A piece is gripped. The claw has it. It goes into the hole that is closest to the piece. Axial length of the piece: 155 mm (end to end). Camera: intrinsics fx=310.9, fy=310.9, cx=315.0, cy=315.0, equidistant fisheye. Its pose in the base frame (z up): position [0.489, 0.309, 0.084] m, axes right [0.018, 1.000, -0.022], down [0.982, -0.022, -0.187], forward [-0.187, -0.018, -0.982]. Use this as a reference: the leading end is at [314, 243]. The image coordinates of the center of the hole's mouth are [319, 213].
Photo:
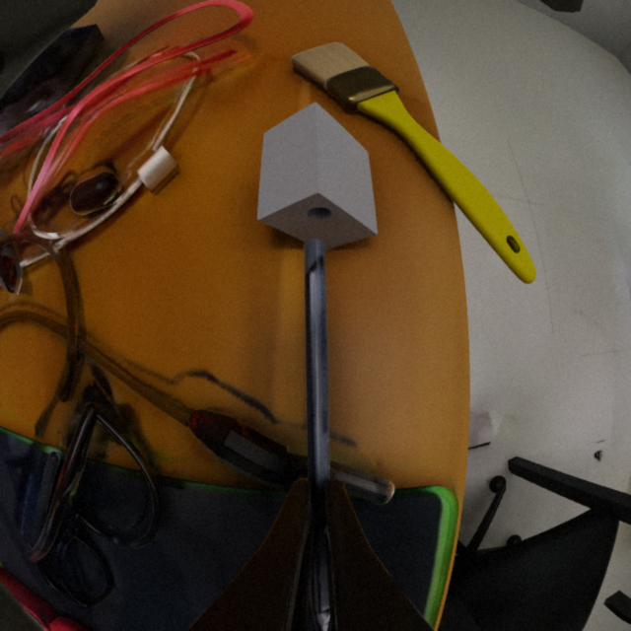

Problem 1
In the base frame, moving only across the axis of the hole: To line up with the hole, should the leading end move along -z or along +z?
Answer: +z
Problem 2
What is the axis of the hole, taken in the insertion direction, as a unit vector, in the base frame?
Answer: [-1.00, 0.00, 0.00]
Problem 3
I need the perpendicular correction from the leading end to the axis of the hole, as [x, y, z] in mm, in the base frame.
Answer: [0.0, 2.0, 3.6]
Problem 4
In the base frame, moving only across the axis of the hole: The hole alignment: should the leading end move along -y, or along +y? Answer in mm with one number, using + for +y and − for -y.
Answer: 2.0
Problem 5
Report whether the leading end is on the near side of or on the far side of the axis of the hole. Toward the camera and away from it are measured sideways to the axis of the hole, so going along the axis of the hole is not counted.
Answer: Far side
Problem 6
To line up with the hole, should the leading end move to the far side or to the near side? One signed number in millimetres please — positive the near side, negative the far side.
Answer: 3.6
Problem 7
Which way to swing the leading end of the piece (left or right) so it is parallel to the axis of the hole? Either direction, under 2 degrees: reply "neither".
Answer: neither
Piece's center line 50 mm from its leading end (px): [317, 391]
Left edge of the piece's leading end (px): [304, 243]
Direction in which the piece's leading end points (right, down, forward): [-0.02, -0.98, 0.19]
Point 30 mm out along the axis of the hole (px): [321, 296]
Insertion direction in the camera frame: [-0.02, -0.98, 0.19]
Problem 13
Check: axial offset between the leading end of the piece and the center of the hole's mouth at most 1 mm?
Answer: No
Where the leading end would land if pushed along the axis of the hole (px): [314, 218]
